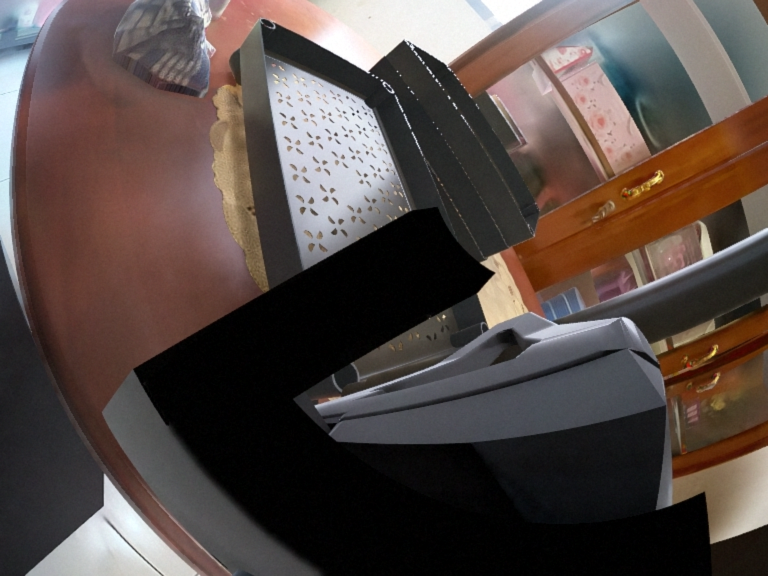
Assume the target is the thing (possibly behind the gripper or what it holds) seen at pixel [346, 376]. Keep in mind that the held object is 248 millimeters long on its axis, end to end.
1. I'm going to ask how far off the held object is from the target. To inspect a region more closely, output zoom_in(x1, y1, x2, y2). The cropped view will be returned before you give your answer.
zoom_in(280, 360, 390, 470)
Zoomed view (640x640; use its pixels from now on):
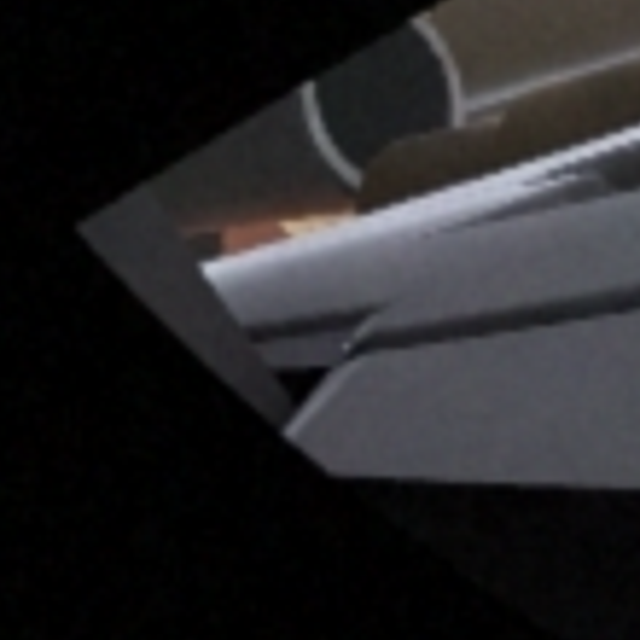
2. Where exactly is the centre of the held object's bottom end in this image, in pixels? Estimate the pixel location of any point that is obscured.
(417, 220)
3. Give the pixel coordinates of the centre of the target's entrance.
(384, 95)
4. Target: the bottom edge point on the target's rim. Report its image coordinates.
(405, 178)
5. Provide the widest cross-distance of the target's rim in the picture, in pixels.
168 px
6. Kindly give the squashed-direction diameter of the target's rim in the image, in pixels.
126 px
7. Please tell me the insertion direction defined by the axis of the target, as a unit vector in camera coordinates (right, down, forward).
[-0.71, 0.36, 0.60]
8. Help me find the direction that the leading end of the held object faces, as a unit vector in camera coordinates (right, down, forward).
[-0.72, 0.35, 0.60]
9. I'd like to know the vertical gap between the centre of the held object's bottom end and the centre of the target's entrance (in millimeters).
1.3 mm
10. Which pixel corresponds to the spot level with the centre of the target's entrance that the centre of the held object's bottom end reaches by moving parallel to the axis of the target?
(406, 222)
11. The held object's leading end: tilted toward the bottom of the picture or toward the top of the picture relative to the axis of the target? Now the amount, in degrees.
up, 0.5°
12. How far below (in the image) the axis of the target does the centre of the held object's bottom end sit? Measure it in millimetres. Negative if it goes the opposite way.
10.6
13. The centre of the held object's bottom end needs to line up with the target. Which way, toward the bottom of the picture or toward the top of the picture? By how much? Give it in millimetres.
up, 10.6 mm
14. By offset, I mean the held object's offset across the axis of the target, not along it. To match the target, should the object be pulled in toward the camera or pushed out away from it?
Pushed out
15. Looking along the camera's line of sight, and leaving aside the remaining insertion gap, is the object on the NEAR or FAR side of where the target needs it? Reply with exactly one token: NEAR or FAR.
NEAR
